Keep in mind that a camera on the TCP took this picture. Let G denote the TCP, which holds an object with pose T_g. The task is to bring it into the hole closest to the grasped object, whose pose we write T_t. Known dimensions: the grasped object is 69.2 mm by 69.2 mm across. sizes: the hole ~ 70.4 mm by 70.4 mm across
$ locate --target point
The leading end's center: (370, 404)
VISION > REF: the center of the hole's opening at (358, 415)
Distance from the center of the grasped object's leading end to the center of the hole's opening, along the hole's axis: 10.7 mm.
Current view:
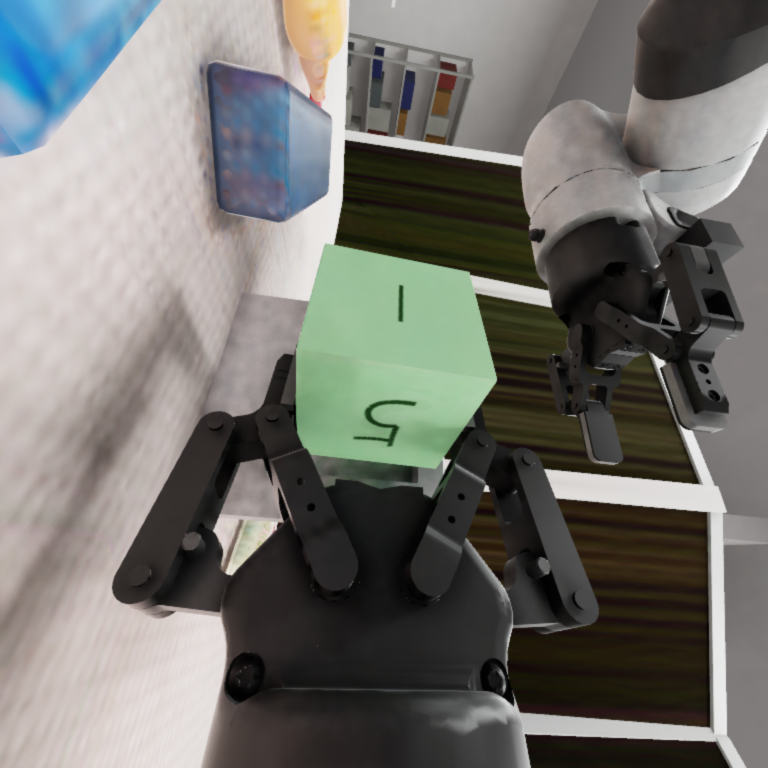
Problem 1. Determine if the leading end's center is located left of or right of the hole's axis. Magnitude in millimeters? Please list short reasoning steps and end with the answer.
Leading end at (370, 404), hole at (358, 415)
Gap along the axis ≈ 10.7 mm
Pushed straight in, it lands at (368, 411)
Its miss has a component of 9.3 px right
Scale that way ≈ 1.74 px/mm
Offset = 9.3 / 1.74 = 5.3 mm
Answer: Right, 5.3 mm
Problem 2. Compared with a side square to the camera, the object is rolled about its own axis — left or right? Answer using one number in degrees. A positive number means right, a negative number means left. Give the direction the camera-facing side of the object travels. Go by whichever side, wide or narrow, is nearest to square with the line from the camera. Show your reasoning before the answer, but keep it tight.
Across its leading end, its midline runs from (307, 395) to (431, 412)
Square to the camera, that would run from (310, 387) to (431, 421)
So it's rolled about 10° right
Answer: 10
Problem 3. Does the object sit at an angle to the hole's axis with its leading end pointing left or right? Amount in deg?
Left, 2 deg
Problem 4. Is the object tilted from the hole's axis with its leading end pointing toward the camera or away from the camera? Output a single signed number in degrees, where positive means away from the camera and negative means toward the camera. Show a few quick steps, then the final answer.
If it were straight, the object would be seen about 24° from end-on
It's seen about 38° from end-on
Its tail end leans 38 - 24 = 14° away from the camera, so its leading end points toward the camera
Answer: -14
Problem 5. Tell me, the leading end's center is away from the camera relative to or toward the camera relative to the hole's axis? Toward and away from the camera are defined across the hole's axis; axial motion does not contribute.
Away
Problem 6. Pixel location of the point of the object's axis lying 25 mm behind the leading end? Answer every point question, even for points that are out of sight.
(379, 374)
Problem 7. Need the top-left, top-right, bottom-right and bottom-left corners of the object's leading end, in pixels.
(316, 350), (427, 368), (436, 469), (294, 453)
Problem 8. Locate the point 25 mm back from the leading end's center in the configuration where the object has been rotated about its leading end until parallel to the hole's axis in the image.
(375, 384)
